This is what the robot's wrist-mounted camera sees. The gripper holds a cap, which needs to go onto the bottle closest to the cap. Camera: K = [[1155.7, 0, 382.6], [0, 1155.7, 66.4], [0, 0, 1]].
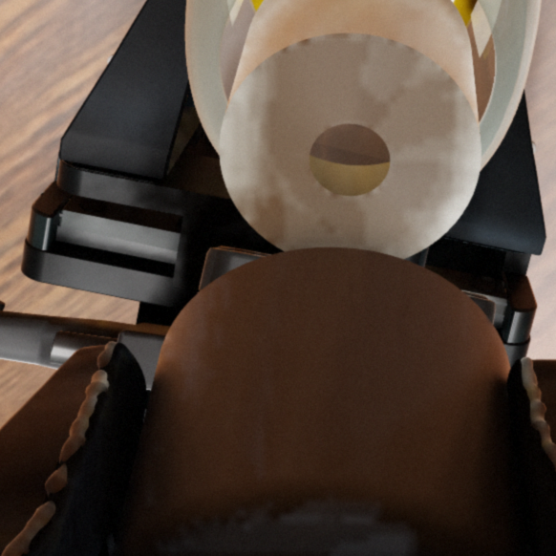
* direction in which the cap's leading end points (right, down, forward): [0.01, -0.46, 0.89]
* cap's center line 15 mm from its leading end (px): (326, 526)
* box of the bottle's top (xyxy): [219, 38, 480, 272]
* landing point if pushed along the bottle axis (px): (342, 289)
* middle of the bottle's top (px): (349, 160)
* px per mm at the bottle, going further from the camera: 9.0
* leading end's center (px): (334, 391)
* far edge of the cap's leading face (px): (323, 517)
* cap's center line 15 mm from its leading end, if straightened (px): (324, 513)

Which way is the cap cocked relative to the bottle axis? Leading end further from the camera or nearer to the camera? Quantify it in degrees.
nearer, 5 deg

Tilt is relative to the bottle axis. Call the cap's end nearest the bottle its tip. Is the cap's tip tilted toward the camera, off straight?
Yes.

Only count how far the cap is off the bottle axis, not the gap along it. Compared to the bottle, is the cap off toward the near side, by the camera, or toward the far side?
Toward the far side, 15.1 mm.
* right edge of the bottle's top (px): (482, 171)
